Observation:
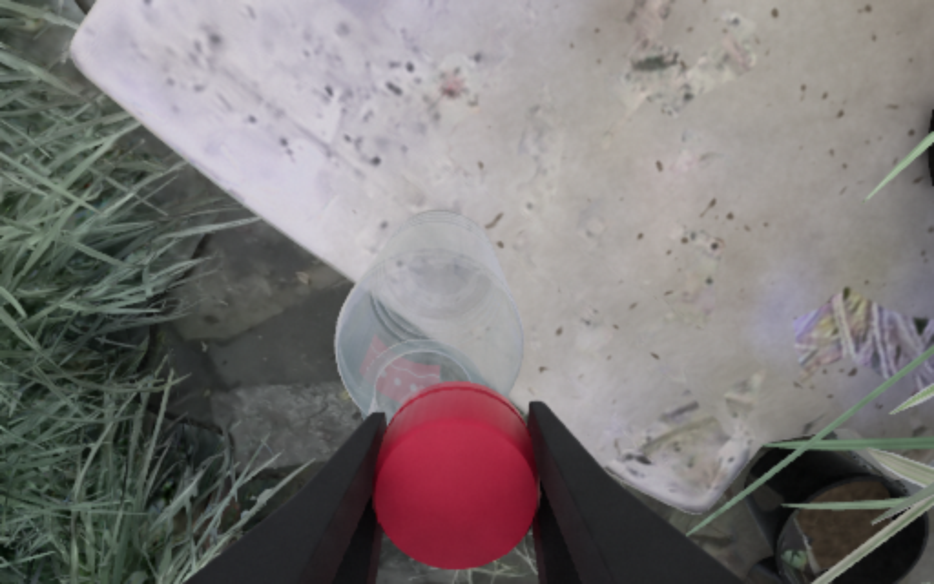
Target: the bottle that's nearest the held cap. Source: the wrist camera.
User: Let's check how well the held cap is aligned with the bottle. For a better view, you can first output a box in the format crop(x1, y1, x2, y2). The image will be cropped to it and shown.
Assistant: crop(270, 230, 600, 560)
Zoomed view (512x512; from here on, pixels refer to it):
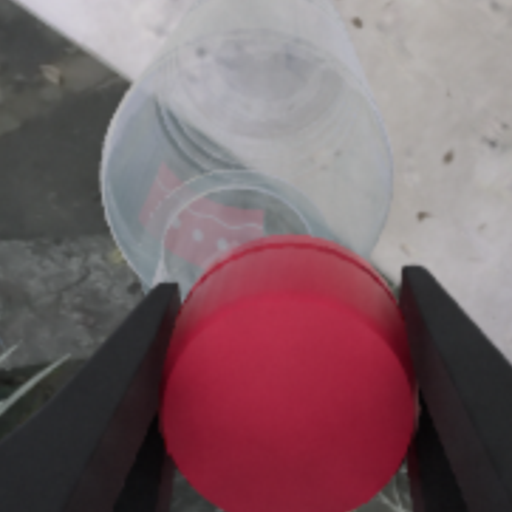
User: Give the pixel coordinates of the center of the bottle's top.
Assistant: [231, 315]
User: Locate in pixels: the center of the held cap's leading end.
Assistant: [290, 341]
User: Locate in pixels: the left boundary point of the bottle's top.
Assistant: [145, 311]
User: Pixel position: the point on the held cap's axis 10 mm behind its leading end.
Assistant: [289, 381]
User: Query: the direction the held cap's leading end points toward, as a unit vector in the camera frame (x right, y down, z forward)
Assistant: [0.00, -0.20, 0.98]
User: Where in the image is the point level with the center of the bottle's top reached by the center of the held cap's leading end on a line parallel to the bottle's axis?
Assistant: [290, 315]
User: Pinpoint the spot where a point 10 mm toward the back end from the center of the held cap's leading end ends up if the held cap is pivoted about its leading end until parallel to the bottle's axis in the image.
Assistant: [291, 385]
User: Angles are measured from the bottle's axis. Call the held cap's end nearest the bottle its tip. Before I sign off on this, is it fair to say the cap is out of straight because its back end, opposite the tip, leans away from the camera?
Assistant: No
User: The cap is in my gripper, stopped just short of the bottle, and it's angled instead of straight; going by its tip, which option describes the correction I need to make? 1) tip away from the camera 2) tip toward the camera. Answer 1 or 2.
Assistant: 2
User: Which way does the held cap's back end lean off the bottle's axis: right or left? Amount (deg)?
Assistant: Left, 2°
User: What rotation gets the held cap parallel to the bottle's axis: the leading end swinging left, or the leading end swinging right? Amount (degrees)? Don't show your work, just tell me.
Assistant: Left, 2°
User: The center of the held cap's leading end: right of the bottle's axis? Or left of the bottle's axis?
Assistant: Right
